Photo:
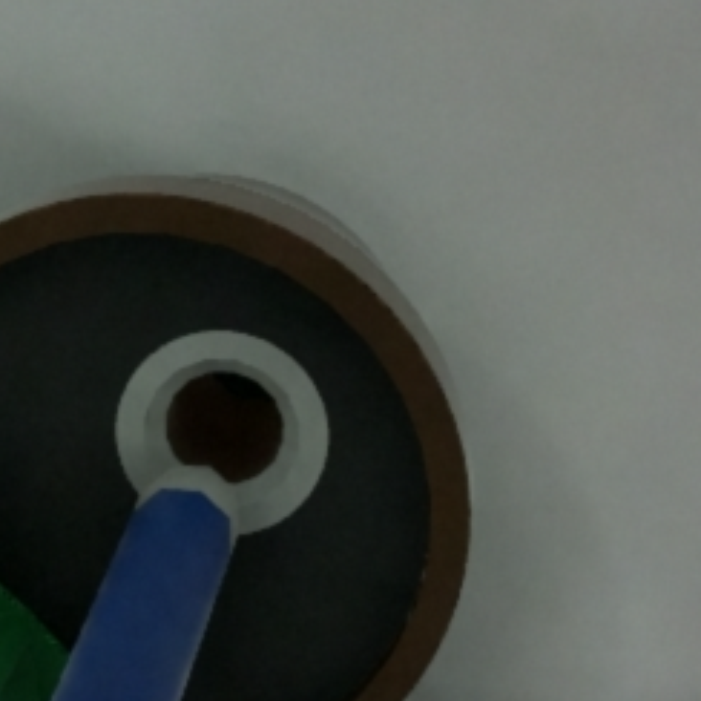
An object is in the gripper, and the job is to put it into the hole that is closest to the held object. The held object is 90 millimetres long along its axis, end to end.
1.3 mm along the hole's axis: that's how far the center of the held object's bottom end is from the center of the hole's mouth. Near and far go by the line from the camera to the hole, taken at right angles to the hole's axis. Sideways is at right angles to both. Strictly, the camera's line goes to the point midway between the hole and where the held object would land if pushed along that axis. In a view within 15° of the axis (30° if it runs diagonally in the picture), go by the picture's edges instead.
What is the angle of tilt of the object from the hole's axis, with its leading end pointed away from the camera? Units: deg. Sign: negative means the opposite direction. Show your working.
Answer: Leading end at (194, 501)
30 mm back along its center line: (136, 650)
If it were straight, that would be at (151, 599)
The difference has a component of 55.0 px away from the camera
At about 9.96 px/mm, that's 55.0 / 9.96 = 5.5 mm
Its back end leans asin(5.5 / 30) = 11° that way, so its leading end points towards the camera
Answer: -11

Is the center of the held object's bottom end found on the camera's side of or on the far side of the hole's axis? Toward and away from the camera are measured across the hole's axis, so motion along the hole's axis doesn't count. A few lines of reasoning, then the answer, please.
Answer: Leading end at (194, 501), hole at (221, 434)
Gap along the axis ≈ 1.3 mm
Pushed straight in, it lands at (196, 497)
Its miss has a component of 67.1 px away from the camera
Scale that way ≈ 9.15 px/mm
Offset = 67.1 / 9.15 = 7.3 mm
Answer: far side
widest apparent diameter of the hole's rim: 147 px
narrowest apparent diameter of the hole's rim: 139 px
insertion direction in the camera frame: [0.21, -0.32, 0.93]
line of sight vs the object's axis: 30 degrees
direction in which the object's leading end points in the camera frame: [0.25, -0.48, 0.84]
